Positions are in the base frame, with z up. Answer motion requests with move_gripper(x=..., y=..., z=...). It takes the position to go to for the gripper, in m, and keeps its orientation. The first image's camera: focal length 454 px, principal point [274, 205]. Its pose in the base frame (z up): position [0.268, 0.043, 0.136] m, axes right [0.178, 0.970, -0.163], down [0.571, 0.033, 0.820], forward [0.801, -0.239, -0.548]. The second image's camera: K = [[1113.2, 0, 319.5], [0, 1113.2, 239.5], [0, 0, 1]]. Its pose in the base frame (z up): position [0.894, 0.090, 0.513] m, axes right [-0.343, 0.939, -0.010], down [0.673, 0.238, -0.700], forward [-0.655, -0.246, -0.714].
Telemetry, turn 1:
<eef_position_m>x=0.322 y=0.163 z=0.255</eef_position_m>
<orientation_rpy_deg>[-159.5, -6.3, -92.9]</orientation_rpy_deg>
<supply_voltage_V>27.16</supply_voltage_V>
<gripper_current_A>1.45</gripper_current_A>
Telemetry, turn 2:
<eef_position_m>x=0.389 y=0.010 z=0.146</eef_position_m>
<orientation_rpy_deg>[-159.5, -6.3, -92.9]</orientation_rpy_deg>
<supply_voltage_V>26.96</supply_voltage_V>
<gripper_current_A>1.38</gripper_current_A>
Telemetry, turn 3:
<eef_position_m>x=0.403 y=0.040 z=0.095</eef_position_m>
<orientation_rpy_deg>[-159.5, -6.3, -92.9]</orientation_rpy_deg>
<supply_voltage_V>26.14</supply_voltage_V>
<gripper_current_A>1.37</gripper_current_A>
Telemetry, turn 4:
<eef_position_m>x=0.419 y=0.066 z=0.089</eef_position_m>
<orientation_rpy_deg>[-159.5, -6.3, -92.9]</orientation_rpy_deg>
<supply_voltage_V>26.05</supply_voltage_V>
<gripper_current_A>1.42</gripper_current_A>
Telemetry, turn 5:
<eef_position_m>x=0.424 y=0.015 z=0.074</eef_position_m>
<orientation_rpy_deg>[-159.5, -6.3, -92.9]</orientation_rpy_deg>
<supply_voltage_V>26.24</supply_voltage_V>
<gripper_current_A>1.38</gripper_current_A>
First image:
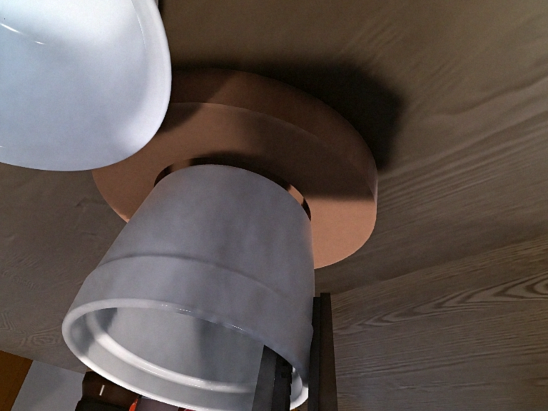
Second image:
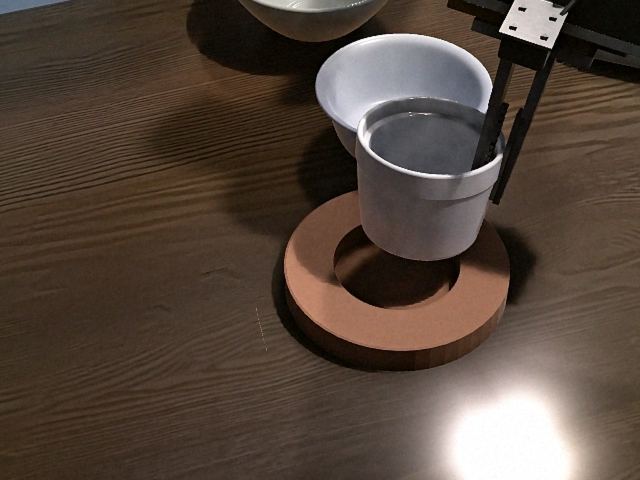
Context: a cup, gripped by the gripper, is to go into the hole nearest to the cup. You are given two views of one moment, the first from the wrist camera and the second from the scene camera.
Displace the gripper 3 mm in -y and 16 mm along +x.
move_gripper(x=0.440, y=0.012, z=0.074)
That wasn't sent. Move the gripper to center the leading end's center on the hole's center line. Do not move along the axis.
move_gripper(x=0.441, y=0.007, z=0.074)
